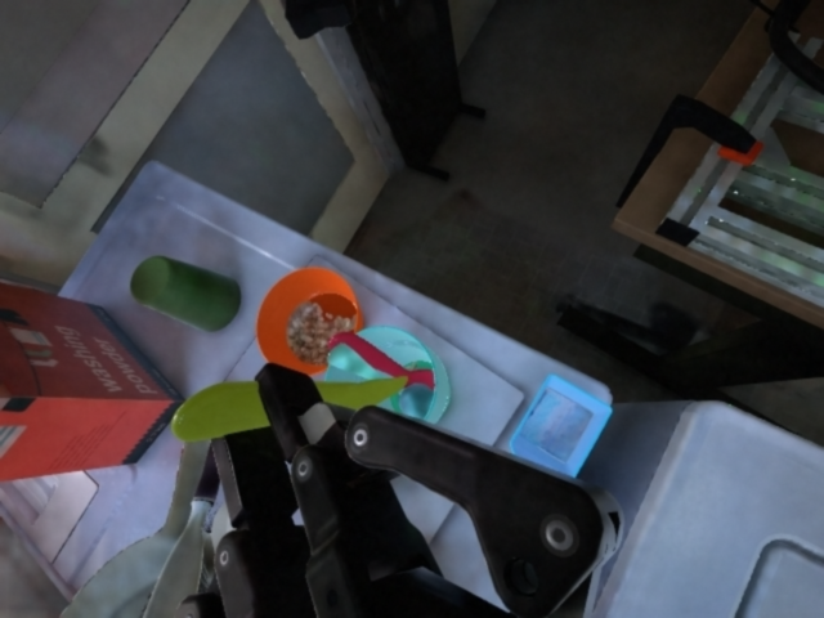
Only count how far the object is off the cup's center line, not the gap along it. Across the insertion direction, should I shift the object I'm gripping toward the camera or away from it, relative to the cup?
I should shift it away from the camera.
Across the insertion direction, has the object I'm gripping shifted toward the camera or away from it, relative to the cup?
It has shifted toward the camera.
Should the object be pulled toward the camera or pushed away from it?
pushed
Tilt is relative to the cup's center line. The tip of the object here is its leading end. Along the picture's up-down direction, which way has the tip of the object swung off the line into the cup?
Upward
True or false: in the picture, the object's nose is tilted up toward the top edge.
True
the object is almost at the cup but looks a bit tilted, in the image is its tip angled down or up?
its tip is angled up.
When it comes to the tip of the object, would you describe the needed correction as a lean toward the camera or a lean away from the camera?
Away
